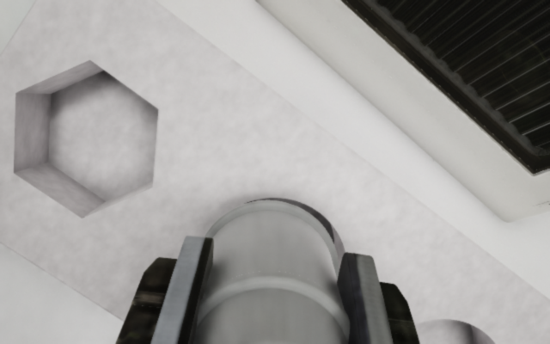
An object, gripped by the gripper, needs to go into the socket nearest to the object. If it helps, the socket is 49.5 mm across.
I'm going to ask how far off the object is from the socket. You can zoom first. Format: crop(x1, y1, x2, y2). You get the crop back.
crop(120, 4, 460, 344)
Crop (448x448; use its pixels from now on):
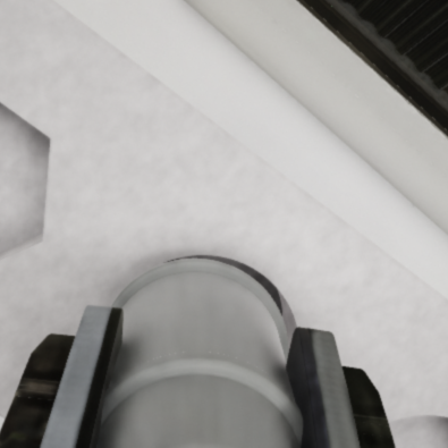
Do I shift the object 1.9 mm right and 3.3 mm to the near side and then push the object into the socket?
Not yet. That move goes the wrong way. Move the object 1.9 mm right and 3.3 mm to the far side. Then push it straight in.
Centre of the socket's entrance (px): (201, 351)
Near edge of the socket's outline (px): (192, 255)
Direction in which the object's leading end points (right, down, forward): [-0.03, -0.16, 0.99]
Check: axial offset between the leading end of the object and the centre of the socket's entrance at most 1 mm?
No
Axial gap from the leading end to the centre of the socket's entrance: 5.4 mm
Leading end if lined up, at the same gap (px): (202, 360)
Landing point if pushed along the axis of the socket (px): (193, 339)
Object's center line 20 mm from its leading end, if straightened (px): (196, 383)
